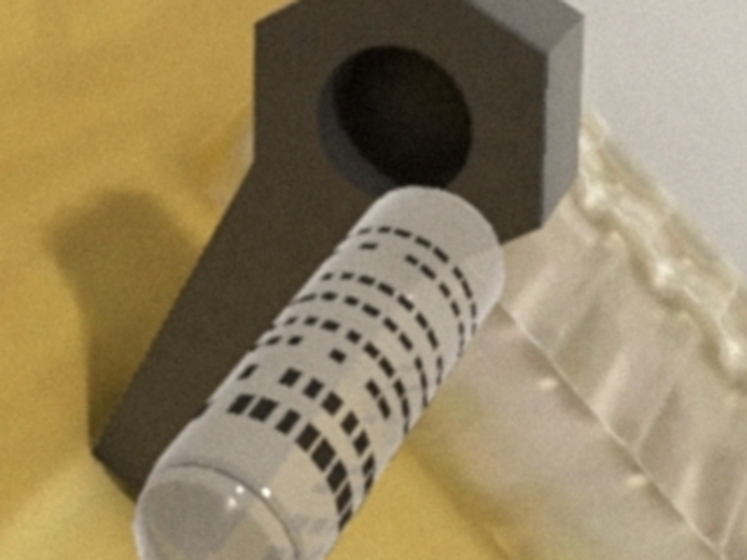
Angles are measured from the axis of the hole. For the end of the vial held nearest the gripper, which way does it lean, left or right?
left

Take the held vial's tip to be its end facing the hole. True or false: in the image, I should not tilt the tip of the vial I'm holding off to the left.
False

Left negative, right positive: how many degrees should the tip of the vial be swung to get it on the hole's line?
-7°

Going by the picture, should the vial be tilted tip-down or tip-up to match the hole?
tip-down

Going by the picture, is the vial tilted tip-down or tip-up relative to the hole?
tip-up

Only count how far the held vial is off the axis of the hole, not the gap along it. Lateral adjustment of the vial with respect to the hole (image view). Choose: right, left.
Left

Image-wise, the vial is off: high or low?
Low

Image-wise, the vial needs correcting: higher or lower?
Higher
